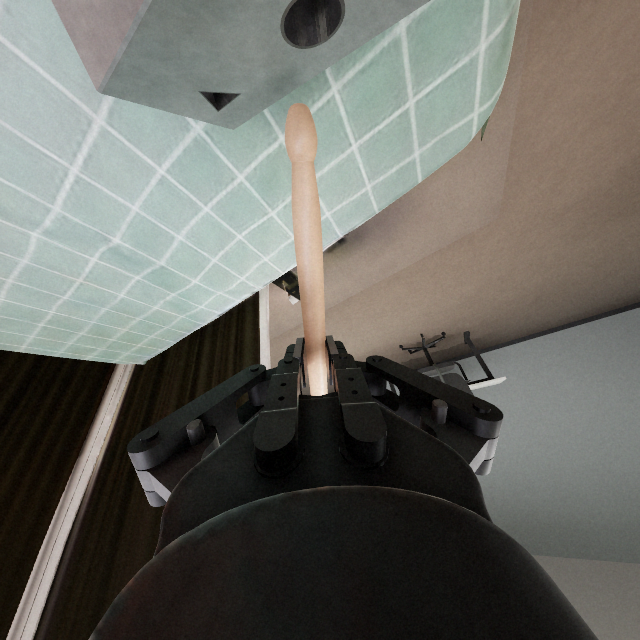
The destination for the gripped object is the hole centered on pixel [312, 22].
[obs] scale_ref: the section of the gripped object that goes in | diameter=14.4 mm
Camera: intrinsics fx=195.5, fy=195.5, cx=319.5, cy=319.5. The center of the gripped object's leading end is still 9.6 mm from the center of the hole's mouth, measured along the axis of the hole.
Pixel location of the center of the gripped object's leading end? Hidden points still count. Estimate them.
(298, 105)
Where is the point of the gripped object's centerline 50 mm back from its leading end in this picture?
(307, 235)
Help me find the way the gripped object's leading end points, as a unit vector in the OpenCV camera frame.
[-0.04, -0.84, -0.55]
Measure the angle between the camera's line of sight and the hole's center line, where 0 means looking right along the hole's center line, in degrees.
61°
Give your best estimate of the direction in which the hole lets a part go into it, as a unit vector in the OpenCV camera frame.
[-0.19, -0.87, -0.46]
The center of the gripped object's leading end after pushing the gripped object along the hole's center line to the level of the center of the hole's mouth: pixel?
(292, 70)
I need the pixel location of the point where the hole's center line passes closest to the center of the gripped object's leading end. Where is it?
(318, 68)
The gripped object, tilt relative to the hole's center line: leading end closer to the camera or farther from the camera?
Closer
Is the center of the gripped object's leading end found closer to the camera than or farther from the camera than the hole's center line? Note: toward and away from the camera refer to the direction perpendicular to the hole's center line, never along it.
Farther
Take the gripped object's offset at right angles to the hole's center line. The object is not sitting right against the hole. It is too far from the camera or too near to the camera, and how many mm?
Too far from the camera, by 18.2 mm.
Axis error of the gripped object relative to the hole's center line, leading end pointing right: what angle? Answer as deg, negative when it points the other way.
8
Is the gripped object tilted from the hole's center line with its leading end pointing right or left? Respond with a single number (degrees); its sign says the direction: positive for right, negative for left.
8
